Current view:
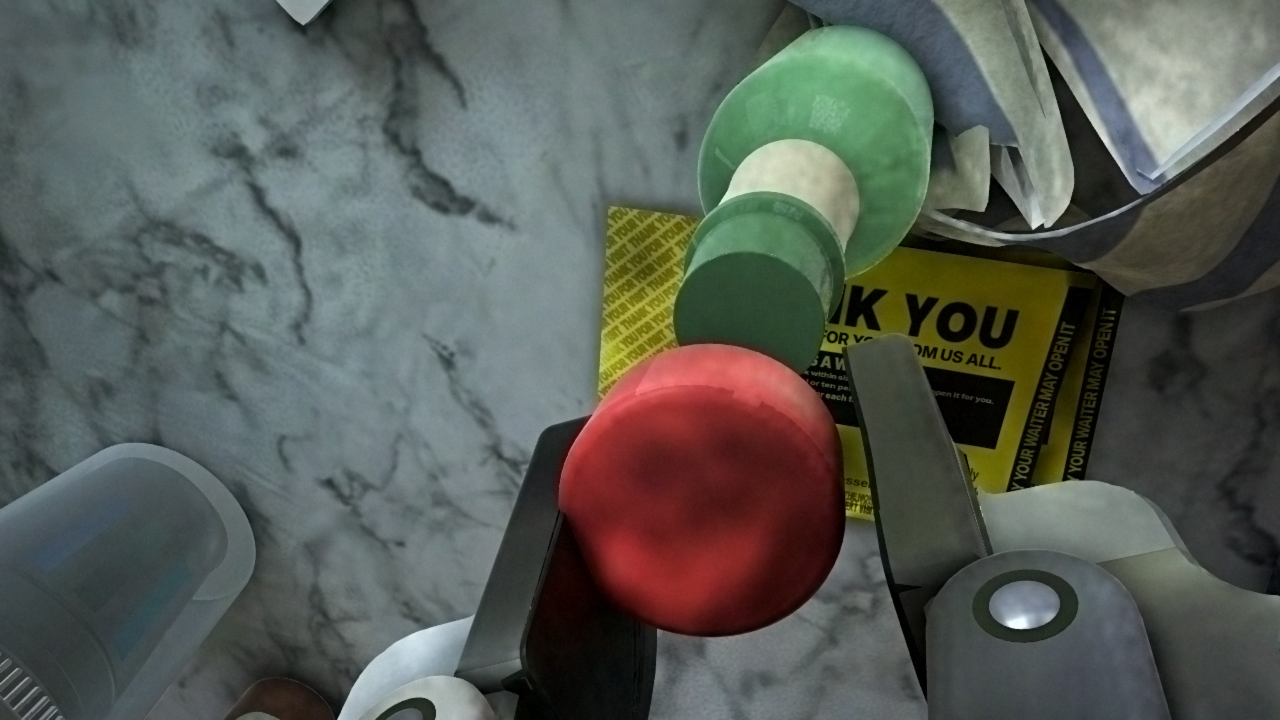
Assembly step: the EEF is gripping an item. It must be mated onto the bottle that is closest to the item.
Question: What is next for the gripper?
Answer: Swing the item's tail end 8° away from the camera, pivoting on its leading end. Then push it straight on.
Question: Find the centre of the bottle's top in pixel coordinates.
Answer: x=747, y=324
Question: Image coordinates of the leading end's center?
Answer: x=712, y=462
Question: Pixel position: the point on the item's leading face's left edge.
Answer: x=590, y=427
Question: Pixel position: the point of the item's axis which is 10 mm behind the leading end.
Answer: x=701, y=505
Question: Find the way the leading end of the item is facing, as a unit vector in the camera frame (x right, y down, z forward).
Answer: [0.18, -0.30, 0.94]
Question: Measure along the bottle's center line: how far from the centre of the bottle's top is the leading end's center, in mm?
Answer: 35.7 mm
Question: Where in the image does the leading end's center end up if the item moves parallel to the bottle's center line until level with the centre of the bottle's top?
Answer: x=750, y=325
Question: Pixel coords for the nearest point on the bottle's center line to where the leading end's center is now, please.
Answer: x=709, y=460
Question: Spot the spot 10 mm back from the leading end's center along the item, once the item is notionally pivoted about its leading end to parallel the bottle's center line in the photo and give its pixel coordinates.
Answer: x=697, y=518
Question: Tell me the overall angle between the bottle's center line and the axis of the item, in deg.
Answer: 8°
